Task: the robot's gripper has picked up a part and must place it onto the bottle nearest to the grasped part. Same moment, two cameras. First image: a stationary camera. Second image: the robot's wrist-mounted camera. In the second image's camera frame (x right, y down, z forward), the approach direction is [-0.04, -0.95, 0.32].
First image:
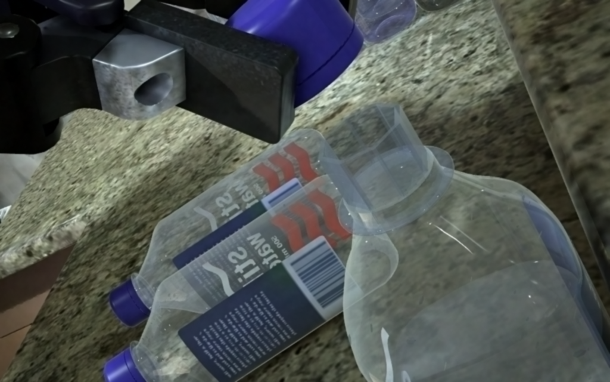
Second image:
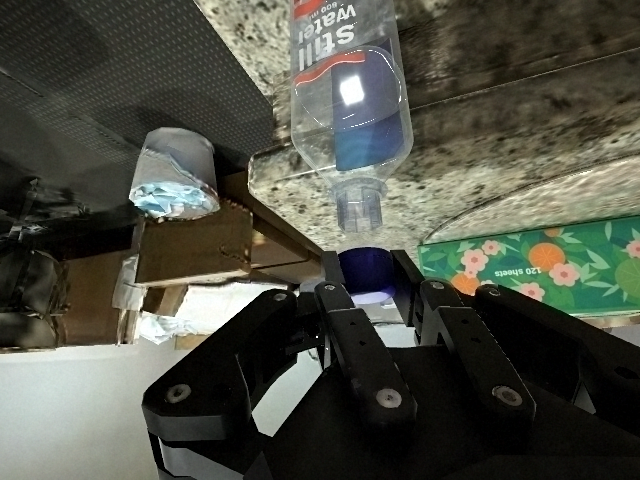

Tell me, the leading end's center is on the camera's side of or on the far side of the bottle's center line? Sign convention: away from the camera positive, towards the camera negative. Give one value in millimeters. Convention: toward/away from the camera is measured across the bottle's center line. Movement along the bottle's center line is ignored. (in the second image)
-1.8
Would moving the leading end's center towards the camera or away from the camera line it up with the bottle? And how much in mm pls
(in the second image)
away, 1.8 mm
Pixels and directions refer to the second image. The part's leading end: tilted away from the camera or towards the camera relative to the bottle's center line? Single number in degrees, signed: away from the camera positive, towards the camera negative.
+6
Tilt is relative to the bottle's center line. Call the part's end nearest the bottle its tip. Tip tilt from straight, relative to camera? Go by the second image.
6° away from the camera.
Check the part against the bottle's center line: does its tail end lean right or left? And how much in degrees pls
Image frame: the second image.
0°
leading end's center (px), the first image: [313, 73]
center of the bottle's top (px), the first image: [358, 132]
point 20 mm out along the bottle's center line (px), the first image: [316, 66]
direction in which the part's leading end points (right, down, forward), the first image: [0.60, 0.70, 0.39]
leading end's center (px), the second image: [362, 258]
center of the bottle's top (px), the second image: [360, 225]
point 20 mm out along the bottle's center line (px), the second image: [363, 261]
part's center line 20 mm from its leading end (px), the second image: [366, 296]
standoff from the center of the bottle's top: 18.7 mm
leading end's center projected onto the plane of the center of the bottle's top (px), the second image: [360, 224]
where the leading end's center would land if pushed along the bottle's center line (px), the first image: [351, 134]
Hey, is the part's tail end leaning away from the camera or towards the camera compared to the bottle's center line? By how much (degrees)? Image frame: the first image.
away, 3°
